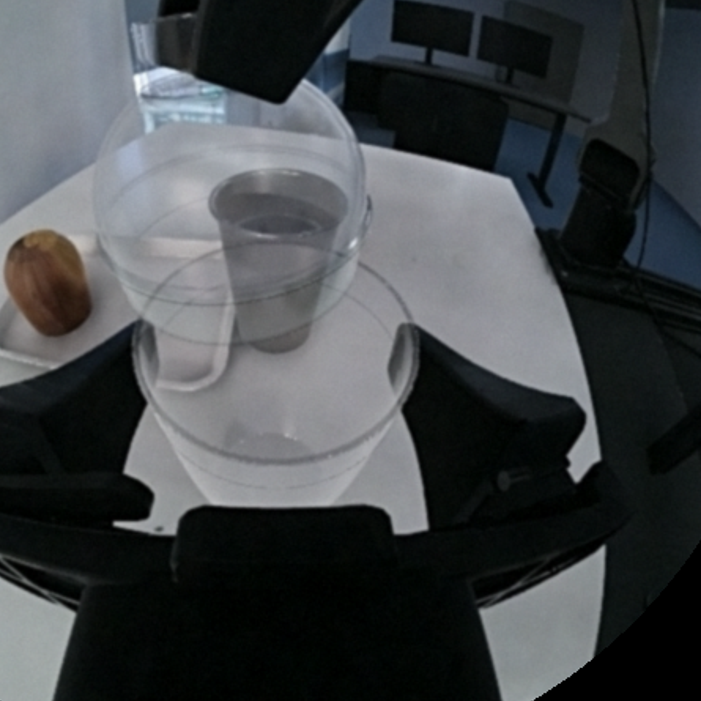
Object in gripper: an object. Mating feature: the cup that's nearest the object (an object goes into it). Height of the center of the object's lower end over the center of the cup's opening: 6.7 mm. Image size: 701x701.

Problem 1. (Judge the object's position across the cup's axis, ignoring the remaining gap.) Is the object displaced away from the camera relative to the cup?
Yes
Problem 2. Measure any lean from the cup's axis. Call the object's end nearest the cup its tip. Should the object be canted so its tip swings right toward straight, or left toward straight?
Left
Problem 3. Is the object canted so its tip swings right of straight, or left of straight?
Right
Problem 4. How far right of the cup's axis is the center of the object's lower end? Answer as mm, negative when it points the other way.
-11.8
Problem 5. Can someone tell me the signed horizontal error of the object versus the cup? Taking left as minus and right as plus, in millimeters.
-11.8 mm
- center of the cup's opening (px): (276, 325)
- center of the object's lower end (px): (237, 249)
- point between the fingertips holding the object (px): (202, 71)
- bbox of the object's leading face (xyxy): [122, 192, 358, 345]
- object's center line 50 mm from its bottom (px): (219, 105)
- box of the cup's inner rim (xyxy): [137, 243, 413, 459]
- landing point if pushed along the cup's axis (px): (238, 264)
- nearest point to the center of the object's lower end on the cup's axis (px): (277, 309)
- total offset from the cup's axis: 31.0 mm
